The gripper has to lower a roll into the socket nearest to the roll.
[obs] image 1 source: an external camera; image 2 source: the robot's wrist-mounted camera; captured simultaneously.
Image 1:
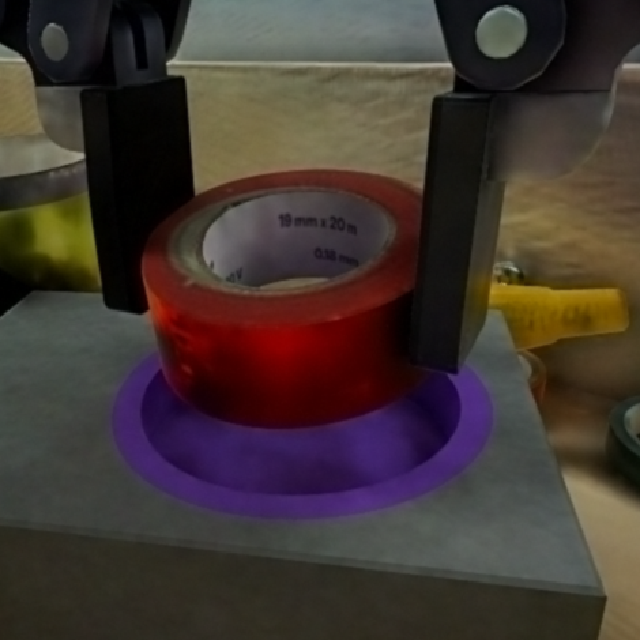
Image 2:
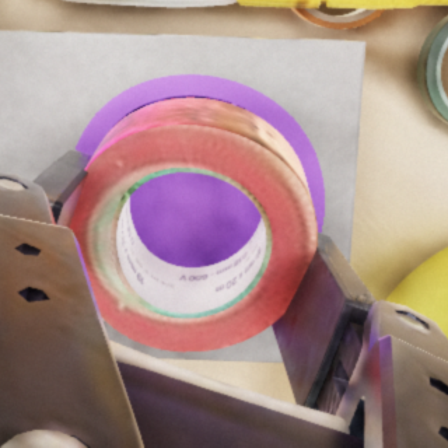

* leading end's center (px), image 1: (299, 327)
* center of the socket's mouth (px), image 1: (294, 392)
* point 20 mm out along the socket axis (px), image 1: (293, 285)
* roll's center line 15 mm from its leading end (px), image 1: (291, 251)
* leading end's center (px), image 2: (193, 206)
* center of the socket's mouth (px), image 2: (190, 210)
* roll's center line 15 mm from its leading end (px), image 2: (188, 241)
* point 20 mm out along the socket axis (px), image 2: (190, 239)
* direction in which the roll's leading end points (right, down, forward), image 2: [0.08, -0.32, 0.94]
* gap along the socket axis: 10.7 mm
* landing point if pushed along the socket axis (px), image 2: (193, 193)
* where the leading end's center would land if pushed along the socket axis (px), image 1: (299, 381)
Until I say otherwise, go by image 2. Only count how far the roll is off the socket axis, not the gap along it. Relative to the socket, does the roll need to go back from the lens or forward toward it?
Back from the lens, 4.2 mm.
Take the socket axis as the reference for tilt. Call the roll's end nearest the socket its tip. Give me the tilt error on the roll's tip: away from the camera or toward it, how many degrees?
Toward the camera, 11°
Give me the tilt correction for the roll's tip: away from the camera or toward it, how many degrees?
Away from the camera, 11°
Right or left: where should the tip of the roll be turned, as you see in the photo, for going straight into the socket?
left
